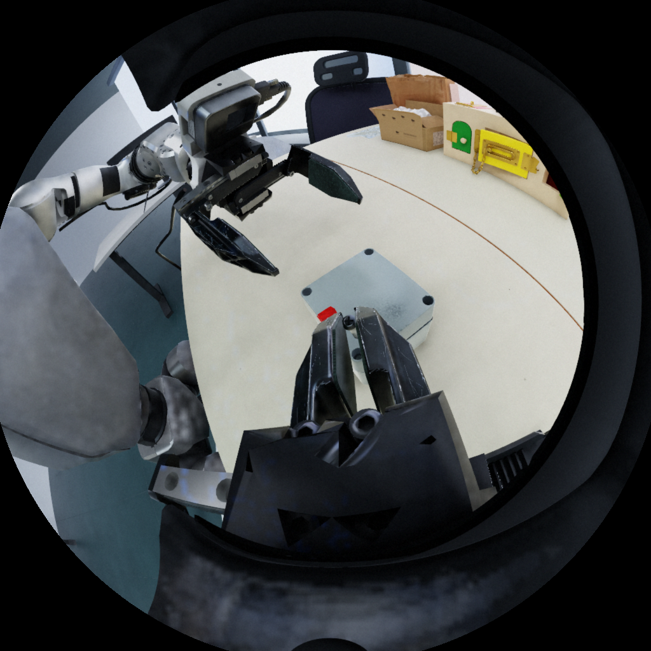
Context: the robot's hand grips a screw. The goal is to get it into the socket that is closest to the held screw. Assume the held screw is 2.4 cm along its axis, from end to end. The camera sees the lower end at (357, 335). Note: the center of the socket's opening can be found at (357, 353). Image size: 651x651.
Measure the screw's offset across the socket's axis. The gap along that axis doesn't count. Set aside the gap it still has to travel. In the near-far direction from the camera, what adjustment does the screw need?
Move it farther from the camera.
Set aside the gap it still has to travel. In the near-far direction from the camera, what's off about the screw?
It's too near the camera.
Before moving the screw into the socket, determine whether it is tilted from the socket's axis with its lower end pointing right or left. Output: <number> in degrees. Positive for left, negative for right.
-6
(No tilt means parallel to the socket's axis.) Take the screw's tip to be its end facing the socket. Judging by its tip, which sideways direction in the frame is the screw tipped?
Right
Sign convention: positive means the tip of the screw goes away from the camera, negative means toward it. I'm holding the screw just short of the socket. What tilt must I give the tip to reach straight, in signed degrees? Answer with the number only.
-9
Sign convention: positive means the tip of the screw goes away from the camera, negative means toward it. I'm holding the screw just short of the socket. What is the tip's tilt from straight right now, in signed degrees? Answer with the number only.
9
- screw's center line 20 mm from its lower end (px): (350, 323)
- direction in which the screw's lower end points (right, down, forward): [0.30, 0.32, 0.90]
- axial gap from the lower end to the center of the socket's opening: 25.7 mm
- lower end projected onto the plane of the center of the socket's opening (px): (362, 353)
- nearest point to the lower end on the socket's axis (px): (352, 335)
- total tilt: 11°
